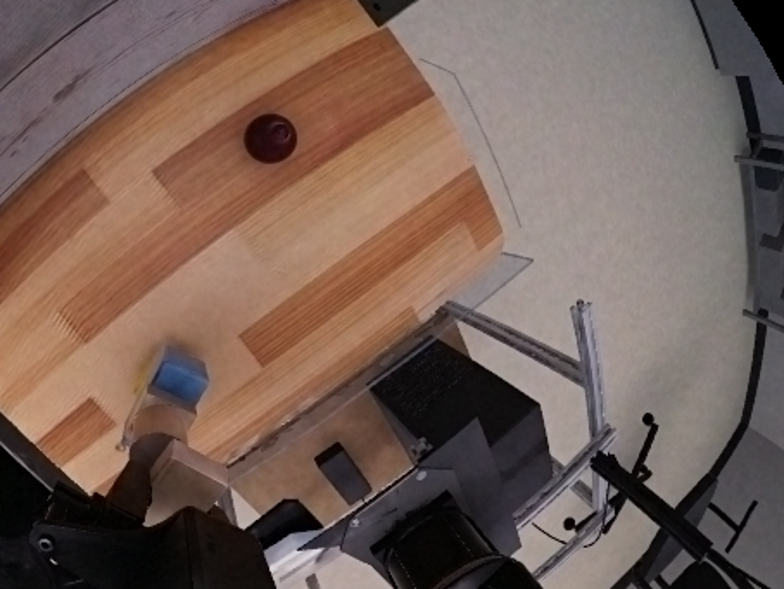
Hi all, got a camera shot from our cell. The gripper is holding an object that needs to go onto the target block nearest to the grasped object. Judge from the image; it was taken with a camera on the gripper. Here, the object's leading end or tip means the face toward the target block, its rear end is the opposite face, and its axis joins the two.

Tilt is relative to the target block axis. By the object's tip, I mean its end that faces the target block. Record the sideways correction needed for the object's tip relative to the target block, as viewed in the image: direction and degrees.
Left, 4°
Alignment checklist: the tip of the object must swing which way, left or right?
left
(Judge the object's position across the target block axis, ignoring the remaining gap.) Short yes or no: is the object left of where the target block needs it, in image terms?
No
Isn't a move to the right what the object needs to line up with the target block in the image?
No
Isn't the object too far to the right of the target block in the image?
Yes
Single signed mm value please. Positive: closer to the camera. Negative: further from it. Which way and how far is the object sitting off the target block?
-13
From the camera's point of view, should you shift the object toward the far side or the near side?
The near side
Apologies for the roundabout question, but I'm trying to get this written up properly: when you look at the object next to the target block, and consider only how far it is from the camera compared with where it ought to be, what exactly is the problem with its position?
It's too far from the camera
